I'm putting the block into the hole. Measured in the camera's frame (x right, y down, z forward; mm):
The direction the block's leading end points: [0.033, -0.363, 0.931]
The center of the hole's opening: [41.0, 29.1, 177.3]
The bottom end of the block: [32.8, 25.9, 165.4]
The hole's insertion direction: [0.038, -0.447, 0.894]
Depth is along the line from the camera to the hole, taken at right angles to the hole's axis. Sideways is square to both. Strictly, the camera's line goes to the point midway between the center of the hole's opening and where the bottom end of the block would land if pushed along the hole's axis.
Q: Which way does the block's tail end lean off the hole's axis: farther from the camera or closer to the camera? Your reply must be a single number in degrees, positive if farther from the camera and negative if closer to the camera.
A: -5

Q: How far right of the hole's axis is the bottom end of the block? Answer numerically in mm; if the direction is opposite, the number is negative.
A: -5.1

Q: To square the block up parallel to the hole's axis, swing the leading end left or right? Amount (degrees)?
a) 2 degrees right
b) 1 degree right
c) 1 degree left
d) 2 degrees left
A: a

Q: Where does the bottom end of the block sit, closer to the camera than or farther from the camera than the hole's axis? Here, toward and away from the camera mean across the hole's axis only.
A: Closer
